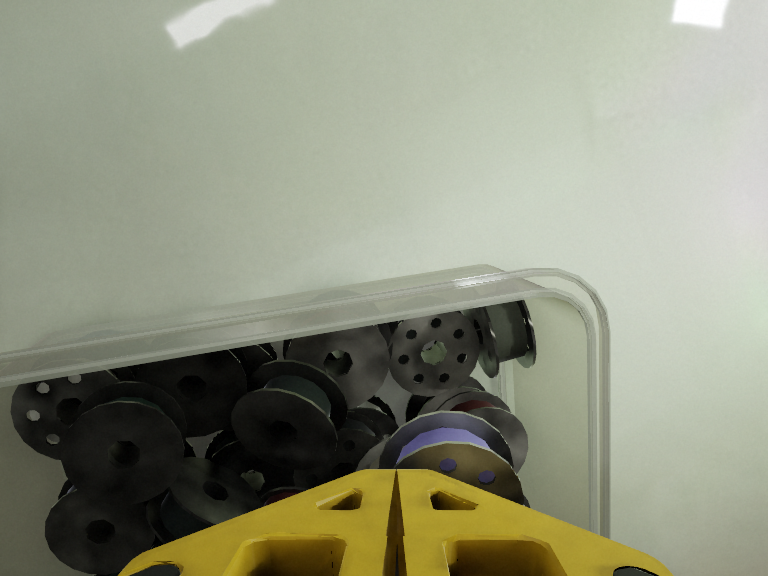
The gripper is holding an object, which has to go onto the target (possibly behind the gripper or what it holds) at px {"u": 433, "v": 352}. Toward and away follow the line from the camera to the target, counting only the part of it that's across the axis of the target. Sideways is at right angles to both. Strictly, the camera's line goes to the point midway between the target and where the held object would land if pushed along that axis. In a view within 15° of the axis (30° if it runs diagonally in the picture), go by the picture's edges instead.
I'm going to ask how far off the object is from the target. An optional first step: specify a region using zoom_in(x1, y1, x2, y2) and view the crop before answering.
zoom_in(270, 216, 630, 576)
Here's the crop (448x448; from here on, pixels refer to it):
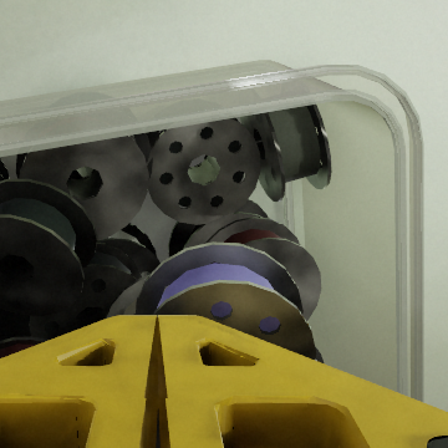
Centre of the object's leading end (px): (218, 315)
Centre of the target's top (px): (203, 170)
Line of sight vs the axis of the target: 27.0 degrees
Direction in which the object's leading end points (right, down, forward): [-0.01, -0.35, 0.94]
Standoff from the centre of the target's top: 43.6 mm
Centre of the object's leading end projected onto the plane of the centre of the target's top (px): (149, 180)
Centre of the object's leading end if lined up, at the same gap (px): (293, 299)
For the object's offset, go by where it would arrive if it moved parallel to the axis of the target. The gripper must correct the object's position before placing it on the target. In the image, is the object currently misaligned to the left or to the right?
To the left
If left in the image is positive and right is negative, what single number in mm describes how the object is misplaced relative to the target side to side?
+9.1 mm
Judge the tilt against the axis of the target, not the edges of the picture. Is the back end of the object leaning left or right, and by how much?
Left, 10.9°
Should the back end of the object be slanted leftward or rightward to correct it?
It should be slanted rightward.
